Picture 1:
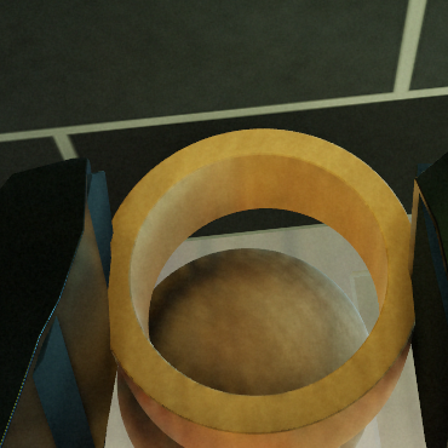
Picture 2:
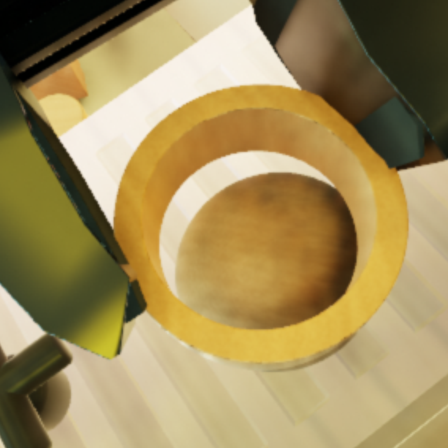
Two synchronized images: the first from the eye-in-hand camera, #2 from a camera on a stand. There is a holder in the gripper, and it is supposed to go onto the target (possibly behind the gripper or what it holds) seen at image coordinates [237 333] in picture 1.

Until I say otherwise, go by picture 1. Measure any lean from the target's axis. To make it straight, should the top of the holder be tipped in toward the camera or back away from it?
It should be tipped 4 degrees in toward the camera.
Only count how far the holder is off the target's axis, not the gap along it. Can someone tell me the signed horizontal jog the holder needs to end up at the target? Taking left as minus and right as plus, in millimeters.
-4.2 mm
